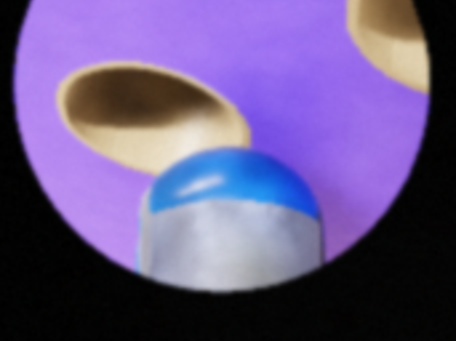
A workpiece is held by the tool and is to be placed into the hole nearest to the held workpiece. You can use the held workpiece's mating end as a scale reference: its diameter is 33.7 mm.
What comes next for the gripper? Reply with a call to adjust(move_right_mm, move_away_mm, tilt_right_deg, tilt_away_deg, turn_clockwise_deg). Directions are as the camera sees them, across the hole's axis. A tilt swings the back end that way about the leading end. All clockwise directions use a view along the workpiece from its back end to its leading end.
adjust(-15.8, -1.0, -11, 0, 0)
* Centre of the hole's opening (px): (152, 125)
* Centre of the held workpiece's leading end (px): (229, 161)
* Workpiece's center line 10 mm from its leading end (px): (229, 209)
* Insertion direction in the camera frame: [0.13, -0.78, 0.61]
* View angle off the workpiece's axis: 61.3 deg
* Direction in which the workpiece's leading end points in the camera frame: [-0.05, -0.82, 0.57]
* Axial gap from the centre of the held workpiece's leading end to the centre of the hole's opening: 3 mm
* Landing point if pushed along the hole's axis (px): (231, 148)
